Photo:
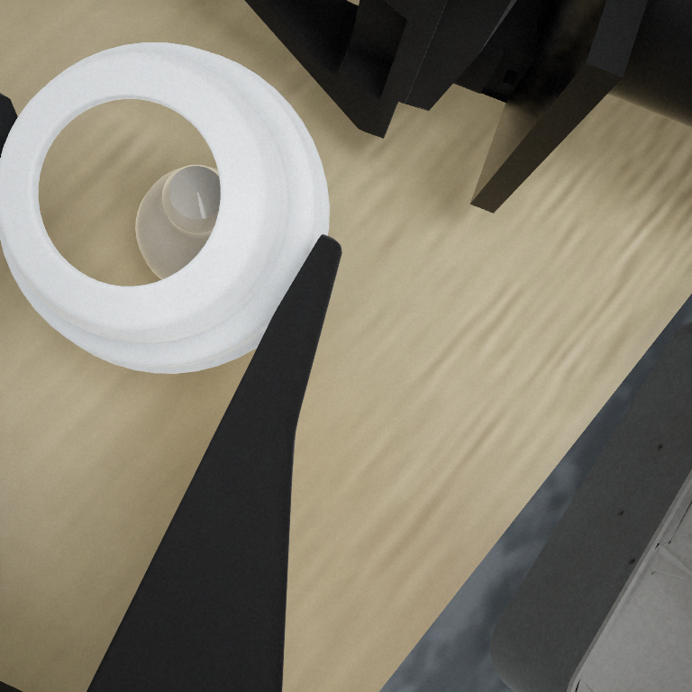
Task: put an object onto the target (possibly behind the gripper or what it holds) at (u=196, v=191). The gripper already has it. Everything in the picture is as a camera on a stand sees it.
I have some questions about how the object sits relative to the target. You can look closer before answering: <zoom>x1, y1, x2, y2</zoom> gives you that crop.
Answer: <zoom>0, 30, 430, 460</zoom>
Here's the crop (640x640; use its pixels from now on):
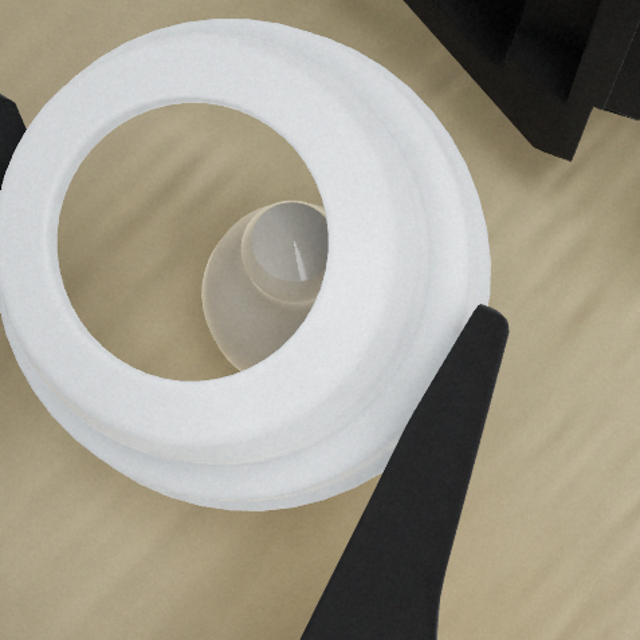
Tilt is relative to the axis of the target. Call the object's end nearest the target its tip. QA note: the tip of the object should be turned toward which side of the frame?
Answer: Left
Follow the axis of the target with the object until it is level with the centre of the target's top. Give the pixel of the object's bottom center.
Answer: (258, 289)
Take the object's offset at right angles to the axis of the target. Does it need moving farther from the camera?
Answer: Yes.
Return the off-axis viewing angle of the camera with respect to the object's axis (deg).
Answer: 16°
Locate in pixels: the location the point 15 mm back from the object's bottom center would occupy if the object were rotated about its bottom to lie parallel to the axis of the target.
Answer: (247, 230)
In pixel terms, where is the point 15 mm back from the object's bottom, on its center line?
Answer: (215, 254)
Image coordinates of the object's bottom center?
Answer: (255, 273)
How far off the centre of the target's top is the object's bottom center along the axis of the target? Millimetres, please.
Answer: 6.6 mm
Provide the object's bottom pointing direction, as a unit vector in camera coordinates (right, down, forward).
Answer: [0.03, -0.05, 1.00]
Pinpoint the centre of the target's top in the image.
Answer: (293, 239)
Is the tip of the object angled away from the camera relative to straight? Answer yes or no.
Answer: yes
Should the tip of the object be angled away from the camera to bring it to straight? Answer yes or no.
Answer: no
